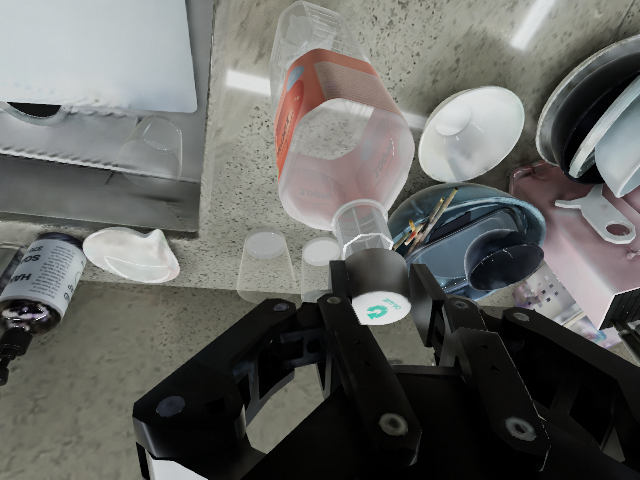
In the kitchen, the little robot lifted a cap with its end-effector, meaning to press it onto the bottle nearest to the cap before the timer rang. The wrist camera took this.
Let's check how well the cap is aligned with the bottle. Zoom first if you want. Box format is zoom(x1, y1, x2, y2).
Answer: zoom(310, 220, 420, 330)
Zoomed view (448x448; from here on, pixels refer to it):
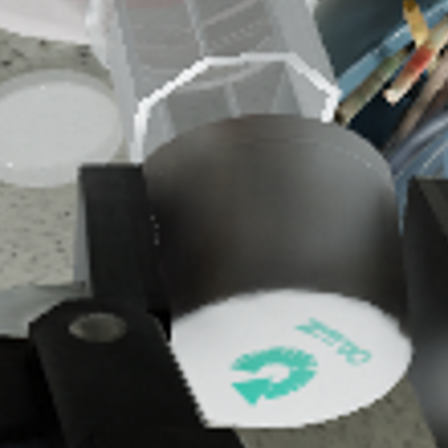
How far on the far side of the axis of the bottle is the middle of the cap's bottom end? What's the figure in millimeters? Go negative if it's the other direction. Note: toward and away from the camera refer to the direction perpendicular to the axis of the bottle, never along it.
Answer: 0
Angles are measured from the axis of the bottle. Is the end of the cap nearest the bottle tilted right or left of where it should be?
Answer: right
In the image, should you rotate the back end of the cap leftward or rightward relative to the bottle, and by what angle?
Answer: Rightward, 9°
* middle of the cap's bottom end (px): x=257, y=199
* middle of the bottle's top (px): x=233, y=126
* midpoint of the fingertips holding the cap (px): x=264, y=245
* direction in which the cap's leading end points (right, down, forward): [0.02, -0.74, 0.67]
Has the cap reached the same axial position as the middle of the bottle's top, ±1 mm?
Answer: no
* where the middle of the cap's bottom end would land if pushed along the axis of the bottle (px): x=235, y=127
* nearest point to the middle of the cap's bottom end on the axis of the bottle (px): x=254, y=198
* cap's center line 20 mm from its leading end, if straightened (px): x=298, y=336
